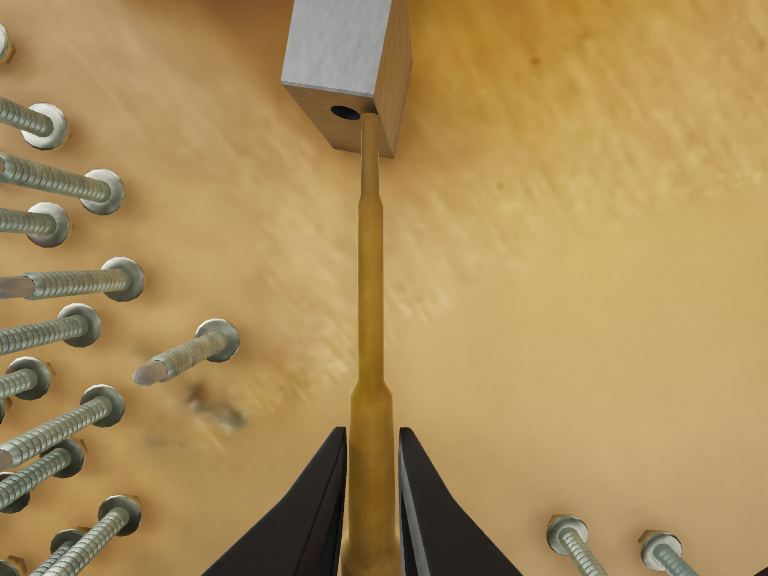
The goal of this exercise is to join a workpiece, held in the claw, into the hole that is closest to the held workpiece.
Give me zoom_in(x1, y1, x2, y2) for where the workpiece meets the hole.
zoom_in(260, 30, 460, 230)
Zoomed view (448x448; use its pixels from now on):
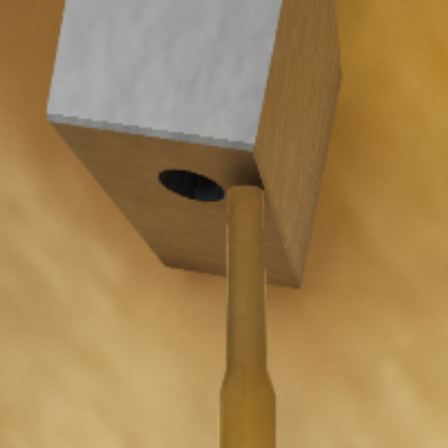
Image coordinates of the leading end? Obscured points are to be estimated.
(245, 191)
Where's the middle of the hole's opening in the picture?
(191, 186)
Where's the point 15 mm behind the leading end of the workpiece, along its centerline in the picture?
(246, 349)
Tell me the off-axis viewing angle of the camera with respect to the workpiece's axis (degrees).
75.3
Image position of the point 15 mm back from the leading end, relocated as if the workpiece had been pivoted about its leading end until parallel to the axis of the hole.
(216, 344)
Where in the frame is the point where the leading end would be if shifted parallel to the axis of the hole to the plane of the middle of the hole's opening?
(246, 184)
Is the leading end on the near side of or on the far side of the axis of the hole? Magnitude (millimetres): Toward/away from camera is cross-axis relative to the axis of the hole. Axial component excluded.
4.3 mm to the near side
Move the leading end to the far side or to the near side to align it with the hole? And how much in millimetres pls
4.3 mm to the far side
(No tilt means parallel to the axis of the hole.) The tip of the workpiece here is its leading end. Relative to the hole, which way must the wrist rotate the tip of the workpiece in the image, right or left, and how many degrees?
Right, 12.1 degrees
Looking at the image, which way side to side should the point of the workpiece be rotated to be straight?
Right
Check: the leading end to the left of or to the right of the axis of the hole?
right
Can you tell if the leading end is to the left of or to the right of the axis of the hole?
right
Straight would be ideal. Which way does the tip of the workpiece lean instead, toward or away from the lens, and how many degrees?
Toward the lens, 4.6°
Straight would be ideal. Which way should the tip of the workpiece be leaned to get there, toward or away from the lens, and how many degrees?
Away from the lens, 4.6°
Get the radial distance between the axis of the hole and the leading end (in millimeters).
6.8
